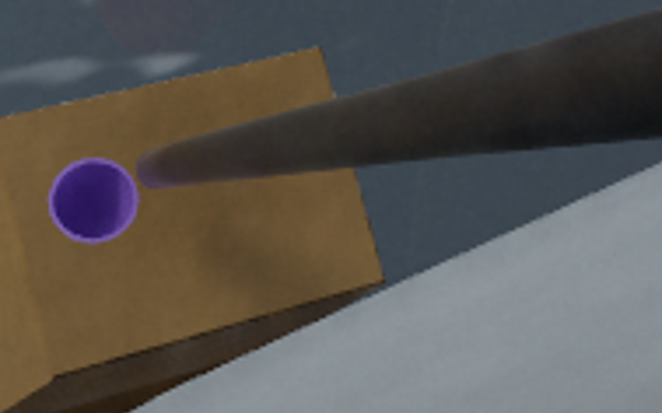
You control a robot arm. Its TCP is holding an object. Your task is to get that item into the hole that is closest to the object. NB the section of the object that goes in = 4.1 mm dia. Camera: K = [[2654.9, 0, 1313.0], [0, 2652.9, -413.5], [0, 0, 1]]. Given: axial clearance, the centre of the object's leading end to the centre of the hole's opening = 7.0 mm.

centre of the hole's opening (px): [93, 200]
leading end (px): [155, 168]
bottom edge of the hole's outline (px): [84, 237]
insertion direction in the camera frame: [-0.63, 0.40, 0.66]
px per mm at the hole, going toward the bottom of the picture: 11.4
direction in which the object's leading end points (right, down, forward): [-0.59, 0.22, 0.78]
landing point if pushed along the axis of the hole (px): [128, 188]
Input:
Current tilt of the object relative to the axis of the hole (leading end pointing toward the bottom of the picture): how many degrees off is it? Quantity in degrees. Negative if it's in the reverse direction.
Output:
-12
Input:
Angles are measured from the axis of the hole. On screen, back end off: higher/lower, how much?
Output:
Lower, 12°
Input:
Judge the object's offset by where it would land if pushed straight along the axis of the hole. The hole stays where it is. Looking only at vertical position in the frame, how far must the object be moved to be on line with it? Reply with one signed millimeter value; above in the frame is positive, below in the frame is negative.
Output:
-1.6 mm
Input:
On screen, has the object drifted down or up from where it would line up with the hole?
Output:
Up
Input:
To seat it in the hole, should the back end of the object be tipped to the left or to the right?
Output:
right
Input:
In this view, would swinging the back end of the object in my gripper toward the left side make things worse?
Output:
Yes
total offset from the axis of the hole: 3.1 mm
